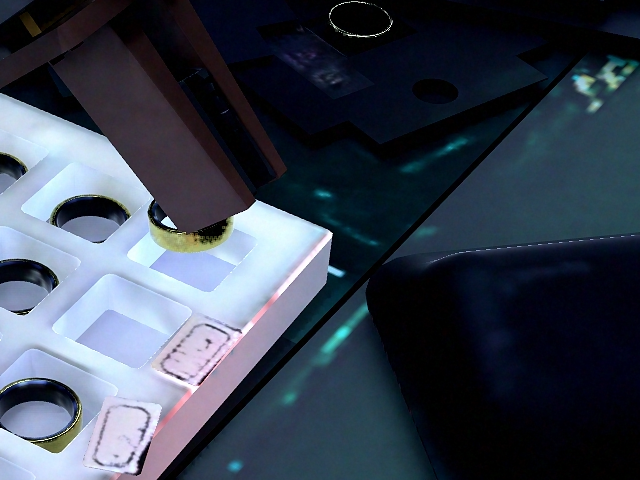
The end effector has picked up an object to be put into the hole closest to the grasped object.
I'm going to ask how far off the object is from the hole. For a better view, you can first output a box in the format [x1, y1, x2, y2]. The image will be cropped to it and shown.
[60, 150, 280, 370]
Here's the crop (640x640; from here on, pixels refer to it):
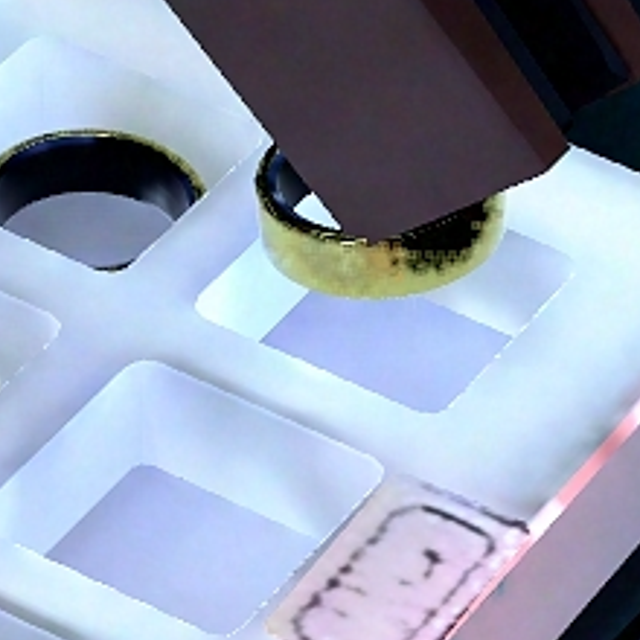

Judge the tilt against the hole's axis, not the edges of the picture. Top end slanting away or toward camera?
away

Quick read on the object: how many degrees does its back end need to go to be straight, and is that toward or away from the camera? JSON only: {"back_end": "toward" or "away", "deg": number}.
{"back_end": "toward", "deg": 4}

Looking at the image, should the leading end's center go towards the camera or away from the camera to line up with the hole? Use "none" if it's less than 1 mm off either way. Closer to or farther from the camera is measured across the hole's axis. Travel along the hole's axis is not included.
none

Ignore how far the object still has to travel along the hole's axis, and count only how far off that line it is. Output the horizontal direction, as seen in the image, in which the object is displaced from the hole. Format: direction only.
left

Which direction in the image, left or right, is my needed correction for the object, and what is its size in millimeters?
Right, 0.7 mm

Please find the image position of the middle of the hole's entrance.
(388, 285)

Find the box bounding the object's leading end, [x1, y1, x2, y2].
[261, 160, 507, 304]

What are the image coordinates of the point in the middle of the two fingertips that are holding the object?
(504, 146)

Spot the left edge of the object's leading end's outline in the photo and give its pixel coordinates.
(260, 236)

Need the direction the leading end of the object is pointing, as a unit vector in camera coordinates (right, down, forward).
[0.04, 0.81, 0.58]

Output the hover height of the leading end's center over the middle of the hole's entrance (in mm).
7.1 mm

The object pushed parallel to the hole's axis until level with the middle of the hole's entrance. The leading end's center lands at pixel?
(380, 288)

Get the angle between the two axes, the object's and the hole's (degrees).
9 deg
